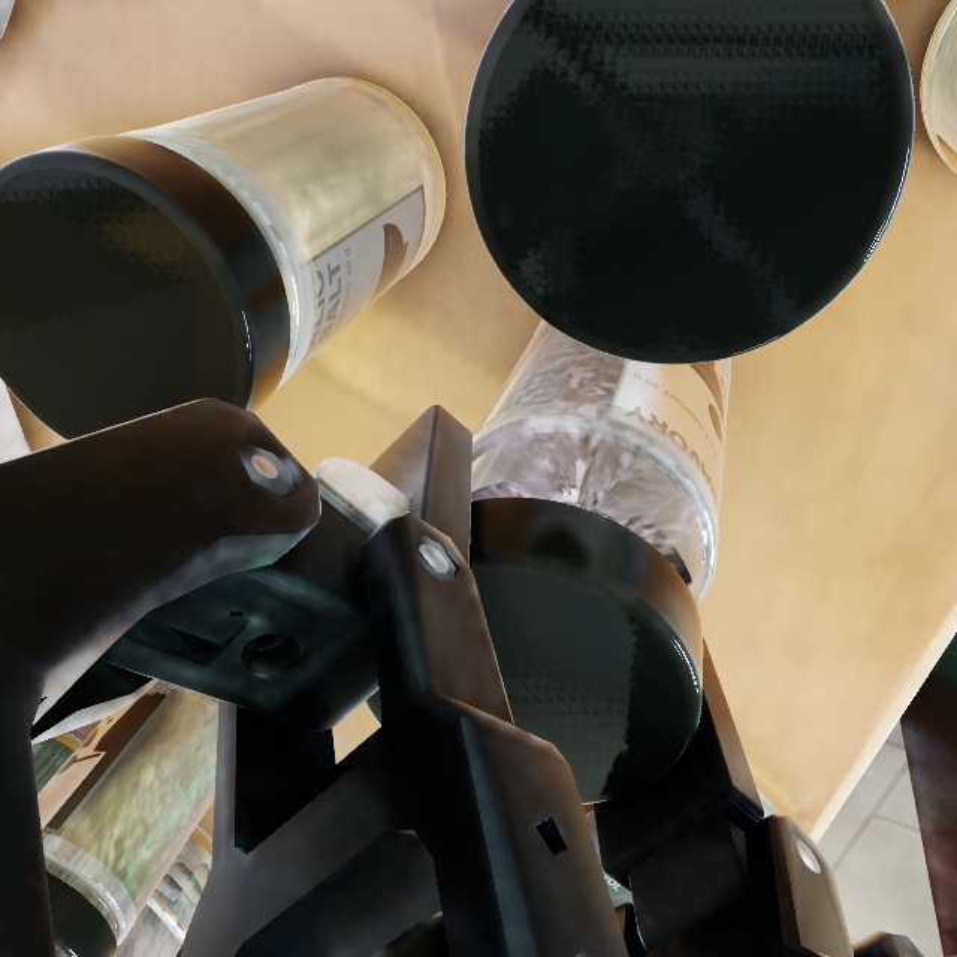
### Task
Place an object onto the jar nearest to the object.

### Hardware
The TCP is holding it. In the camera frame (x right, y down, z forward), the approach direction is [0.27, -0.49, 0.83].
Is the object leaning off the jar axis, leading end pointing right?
No
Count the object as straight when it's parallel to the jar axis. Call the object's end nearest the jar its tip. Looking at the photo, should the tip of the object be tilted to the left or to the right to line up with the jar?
To the right.
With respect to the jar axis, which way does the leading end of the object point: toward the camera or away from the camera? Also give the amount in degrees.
Toward, 3°
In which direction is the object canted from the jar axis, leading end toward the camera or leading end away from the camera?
Toward
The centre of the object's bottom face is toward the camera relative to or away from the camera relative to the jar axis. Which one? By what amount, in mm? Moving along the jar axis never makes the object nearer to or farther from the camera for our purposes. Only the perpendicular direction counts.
Away, 2 mm
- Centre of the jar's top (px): (569, 548)
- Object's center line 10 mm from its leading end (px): (521, 683)
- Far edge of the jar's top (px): (535, 648)
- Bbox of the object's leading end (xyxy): [377, 495, 702, 741]
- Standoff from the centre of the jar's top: 18 mm
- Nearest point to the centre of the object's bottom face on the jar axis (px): (545, 621)
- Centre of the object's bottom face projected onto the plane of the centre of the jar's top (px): (559, 556)
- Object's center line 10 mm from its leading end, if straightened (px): (517, 679)
